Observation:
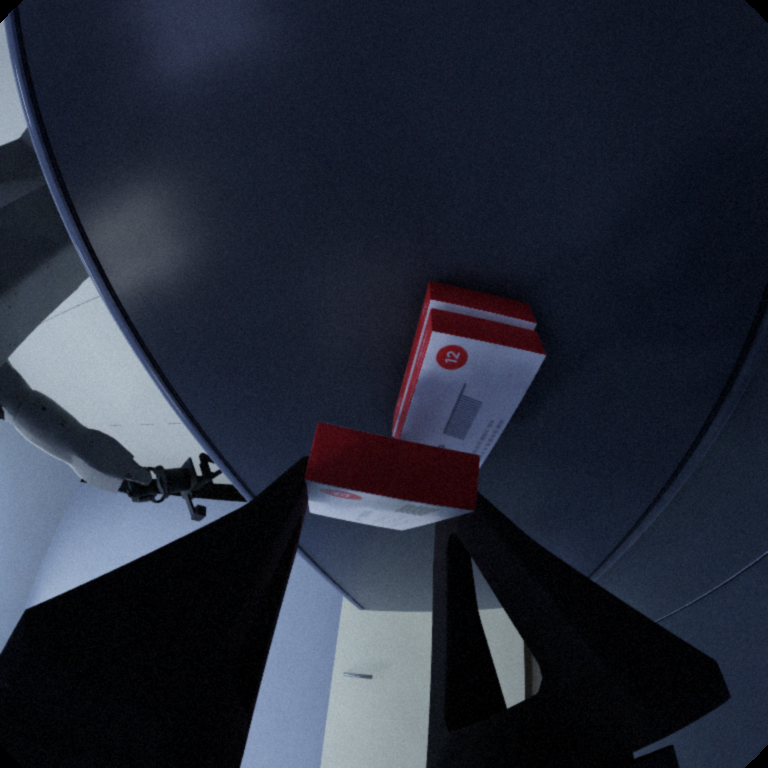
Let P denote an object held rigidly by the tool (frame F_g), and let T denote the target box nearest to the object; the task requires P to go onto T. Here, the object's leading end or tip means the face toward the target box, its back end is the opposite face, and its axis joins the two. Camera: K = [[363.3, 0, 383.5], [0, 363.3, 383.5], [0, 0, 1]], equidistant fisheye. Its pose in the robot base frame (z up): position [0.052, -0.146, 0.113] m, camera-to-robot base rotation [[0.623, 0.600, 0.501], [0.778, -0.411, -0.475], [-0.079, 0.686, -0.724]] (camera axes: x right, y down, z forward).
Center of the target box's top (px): (458, 420)
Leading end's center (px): (376, 472)
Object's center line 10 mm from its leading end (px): (370, 504)
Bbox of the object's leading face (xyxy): [316, 420, 480, 498]
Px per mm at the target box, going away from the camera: 1.9
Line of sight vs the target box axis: 49 degrees
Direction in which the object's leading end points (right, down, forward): [0.16, -0.87, 0.46]
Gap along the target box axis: 24.2 mm
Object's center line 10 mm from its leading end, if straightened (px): (373, 501)
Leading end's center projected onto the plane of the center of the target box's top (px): (383, 412)
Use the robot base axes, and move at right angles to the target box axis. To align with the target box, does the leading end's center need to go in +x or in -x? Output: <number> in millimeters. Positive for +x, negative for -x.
+17.9
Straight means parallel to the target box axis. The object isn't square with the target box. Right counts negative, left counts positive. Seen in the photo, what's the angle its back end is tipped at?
6°
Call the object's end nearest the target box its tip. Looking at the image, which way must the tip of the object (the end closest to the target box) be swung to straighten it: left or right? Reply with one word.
left
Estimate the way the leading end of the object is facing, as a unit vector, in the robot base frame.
[-0.19, 0.26, -0.94]
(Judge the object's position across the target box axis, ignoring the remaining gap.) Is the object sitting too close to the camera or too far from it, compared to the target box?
Too close
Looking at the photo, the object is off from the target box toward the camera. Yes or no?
Yes
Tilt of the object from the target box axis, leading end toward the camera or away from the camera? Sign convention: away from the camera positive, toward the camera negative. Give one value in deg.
-18
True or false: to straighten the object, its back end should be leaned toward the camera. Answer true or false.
true
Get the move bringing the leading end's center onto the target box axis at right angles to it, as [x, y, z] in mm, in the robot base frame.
[17.9, 19.1, 0.0]
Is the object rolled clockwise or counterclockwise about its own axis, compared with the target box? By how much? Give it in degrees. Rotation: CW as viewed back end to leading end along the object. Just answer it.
Clockwise, 4 degrees
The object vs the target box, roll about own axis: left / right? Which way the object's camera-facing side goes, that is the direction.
Right
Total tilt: 19 degrees
